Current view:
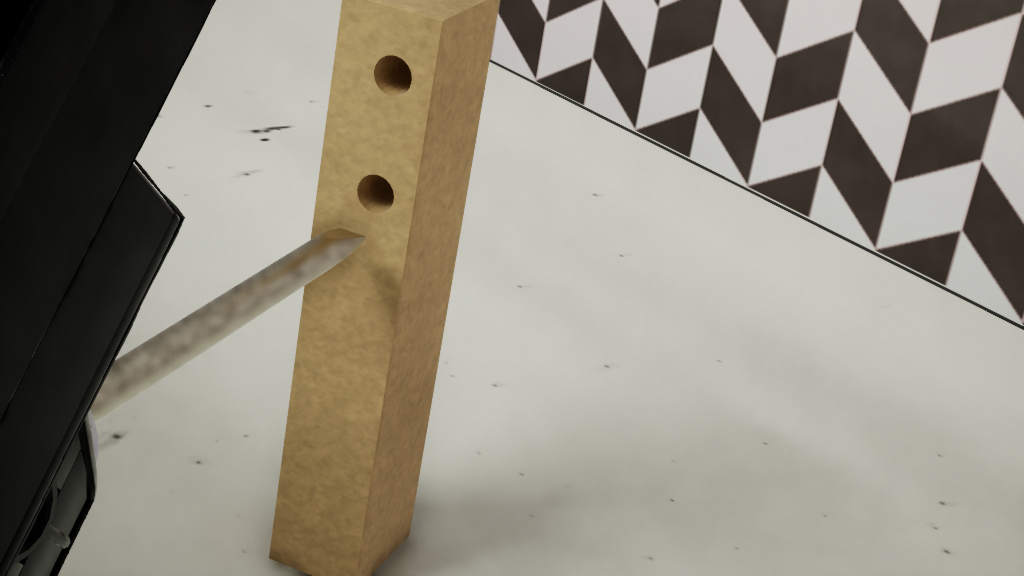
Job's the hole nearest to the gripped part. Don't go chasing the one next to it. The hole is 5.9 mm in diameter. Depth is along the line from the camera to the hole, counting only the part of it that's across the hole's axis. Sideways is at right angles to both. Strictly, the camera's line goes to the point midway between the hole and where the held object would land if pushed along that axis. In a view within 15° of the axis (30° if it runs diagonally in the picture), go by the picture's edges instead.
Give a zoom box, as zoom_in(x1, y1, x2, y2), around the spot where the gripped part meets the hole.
zoom_in(250, 90, 440, 280)
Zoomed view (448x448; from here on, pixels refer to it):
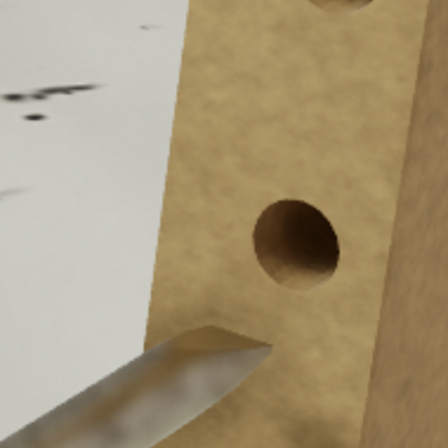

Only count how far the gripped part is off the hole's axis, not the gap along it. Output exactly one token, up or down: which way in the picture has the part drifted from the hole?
down

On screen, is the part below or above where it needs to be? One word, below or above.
below

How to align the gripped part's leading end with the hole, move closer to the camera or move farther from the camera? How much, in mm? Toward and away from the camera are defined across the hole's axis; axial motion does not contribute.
Closer, 3.5 mm

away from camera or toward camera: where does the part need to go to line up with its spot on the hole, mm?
toward camera, 3.5 mm

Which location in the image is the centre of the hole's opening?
(296, 245)

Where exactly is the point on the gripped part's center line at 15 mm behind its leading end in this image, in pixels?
(121, 416)

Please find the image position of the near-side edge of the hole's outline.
(330, 223)

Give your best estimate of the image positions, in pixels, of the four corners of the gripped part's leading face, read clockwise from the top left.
(211, 319), (274, 340), (271, 359), (208, 339)

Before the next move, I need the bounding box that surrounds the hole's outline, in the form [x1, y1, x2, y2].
[252, 199, 339, 291]

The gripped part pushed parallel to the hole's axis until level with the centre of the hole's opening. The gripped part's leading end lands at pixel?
(281, 313)

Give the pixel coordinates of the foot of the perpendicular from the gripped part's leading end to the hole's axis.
(255, 270)
